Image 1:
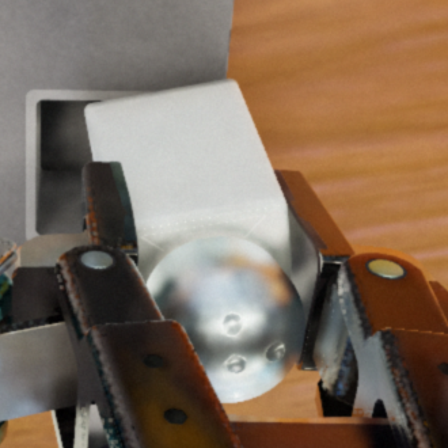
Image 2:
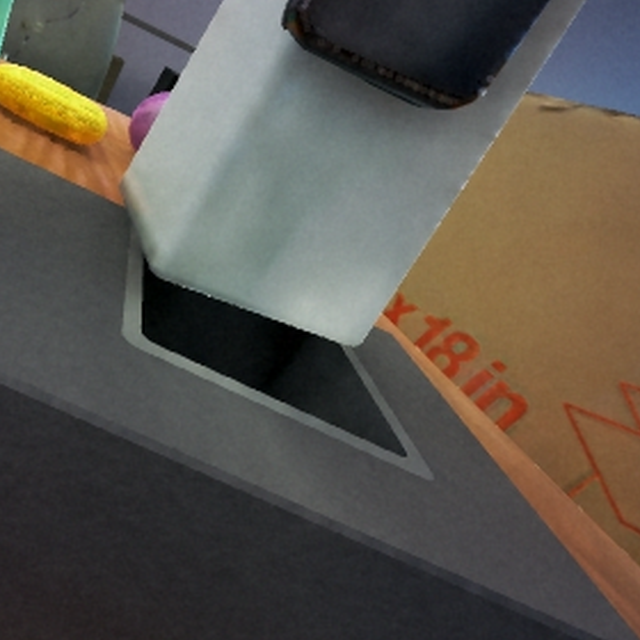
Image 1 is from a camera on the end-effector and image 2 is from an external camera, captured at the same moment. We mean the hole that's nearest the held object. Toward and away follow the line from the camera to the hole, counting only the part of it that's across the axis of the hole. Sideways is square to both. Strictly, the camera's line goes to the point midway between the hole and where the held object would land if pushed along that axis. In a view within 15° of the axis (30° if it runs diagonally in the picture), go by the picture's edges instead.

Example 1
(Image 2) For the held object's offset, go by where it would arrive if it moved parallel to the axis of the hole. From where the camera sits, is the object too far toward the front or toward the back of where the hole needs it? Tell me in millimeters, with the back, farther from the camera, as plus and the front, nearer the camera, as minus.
+11.0 mm
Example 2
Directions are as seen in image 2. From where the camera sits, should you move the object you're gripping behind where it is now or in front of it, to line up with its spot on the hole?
In front
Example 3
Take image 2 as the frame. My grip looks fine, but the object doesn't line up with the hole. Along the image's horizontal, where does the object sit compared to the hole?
To the left of it.
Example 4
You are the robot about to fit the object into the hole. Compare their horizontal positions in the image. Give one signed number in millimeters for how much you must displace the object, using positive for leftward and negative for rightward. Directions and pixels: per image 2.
-8.9 mm
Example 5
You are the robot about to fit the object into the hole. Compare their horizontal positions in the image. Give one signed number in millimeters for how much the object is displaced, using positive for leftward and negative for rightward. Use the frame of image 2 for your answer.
+8.9 mm
